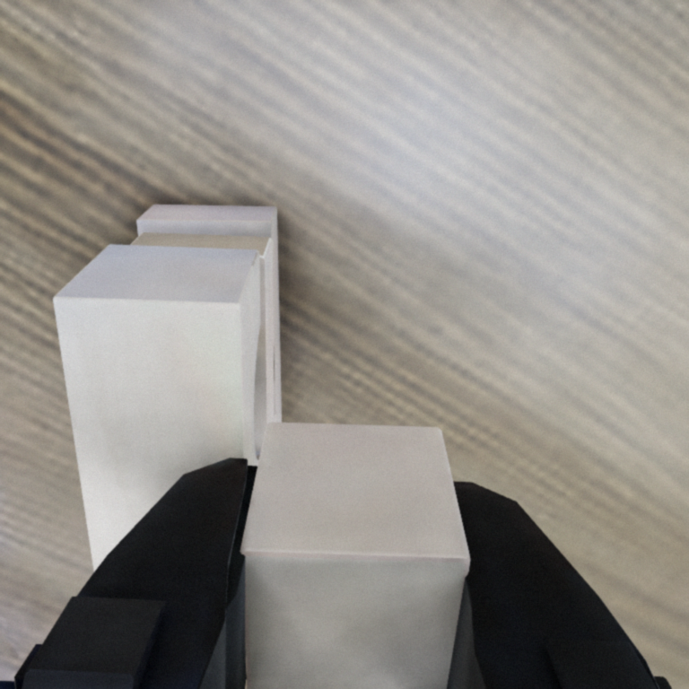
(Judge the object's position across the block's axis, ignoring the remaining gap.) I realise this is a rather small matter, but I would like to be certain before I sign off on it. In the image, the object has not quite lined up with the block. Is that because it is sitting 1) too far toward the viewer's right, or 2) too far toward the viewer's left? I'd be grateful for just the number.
1
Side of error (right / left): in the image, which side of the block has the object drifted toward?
Right
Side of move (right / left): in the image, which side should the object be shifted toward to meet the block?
Left
